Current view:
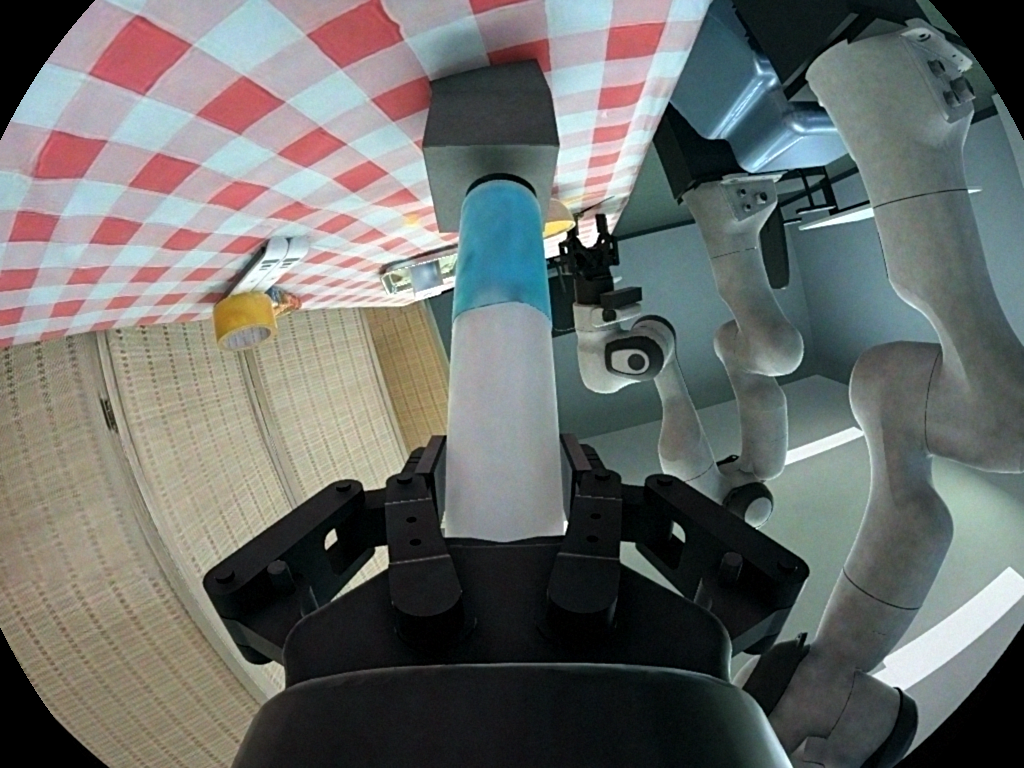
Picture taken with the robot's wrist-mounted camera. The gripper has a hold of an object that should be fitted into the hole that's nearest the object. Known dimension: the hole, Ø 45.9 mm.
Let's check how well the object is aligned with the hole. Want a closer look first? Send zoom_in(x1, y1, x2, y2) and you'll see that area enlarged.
zoom_in(320, 60, 760, 500)
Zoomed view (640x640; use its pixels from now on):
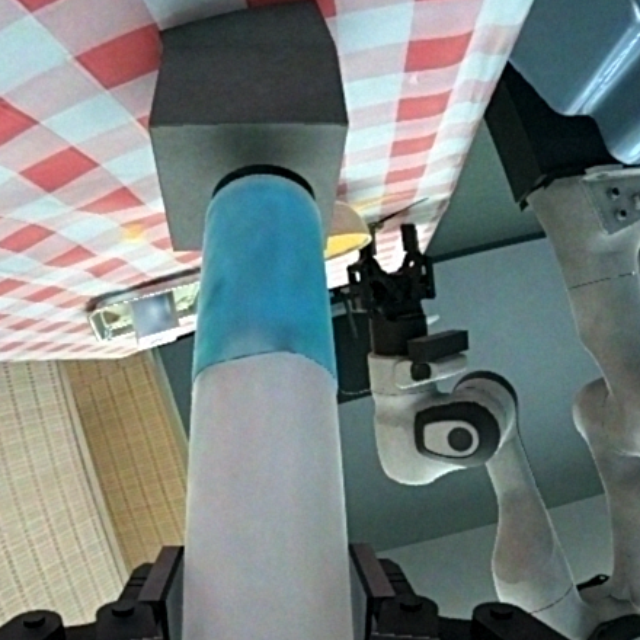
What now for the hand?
Swing the object's back end 10 deg away from the camera, pivoting on its leading end. Move the object 15.6 mm away from the camera. Then slide it straight in.
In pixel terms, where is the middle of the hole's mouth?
(263,200)
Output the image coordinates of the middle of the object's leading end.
(262,215)
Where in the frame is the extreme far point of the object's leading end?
(263,253)
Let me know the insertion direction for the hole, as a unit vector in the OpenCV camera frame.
[-0.02, -0.97, 0.26]
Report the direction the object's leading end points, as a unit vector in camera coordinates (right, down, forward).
[-0.02, -0.91, 0.42]
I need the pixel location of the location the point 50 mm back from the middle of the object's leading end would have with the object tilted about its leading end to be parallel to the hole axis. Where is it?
(264,321)
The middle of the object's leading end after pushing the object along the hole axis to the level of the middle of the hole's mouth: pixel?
(262,176)
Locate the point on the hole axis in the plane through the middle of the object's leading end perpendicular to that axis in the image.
(263,239)
